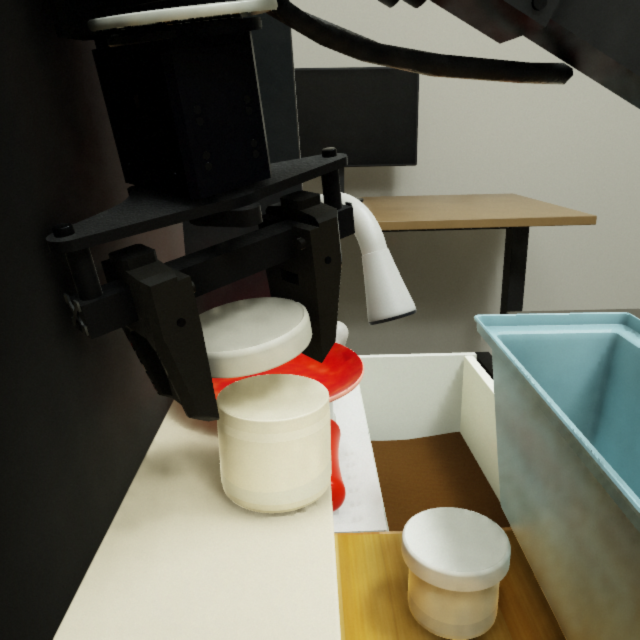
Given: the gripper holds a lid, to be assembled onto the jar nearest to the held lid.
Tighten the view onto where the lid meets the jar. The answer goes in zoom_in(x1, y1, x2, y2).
zoom_in(120, 260, 400, 540)
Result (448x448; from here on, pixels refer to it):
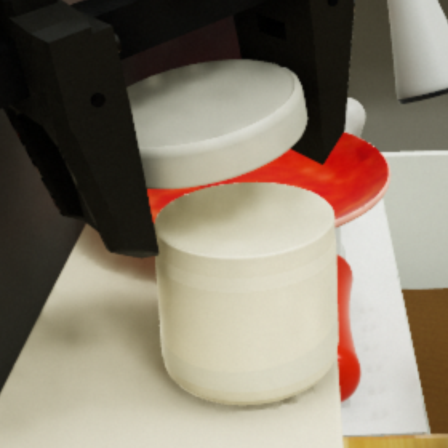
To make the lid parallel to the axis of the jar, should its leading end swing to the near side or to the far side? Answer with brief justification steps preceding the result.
If it were straight, the lid would be seen about 71° from end-on
It's seen about 66° from end-on
Its back end leans 71 - 66 = 5° to the near side, so its leading end points to the far side
So: near side
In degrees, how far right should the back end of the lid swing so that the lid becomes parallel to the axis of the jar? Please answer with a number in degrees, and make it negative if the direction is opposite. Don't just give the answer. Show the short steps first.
Leading end at (204, 136)
10 mm back along its center line: (194, 94)
If it were straight, that would be at (201, 91)
The difference has a component of 7.1 px left
At about 4.79 px/mm, that's 7.1 / 4.79 = 1.5 mm
Its back end leans asin(1.5 / 10) = 9° that way, so its leading end points right
So: 9
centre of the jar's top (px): (244, 215)
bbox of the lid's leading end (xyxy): [99, 91, 307, 190]
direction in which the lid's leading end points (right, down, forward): [0.16, 0.90, 0.40]
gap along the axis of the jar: 18.1 mm
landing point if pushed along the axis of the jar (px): (208, 214)
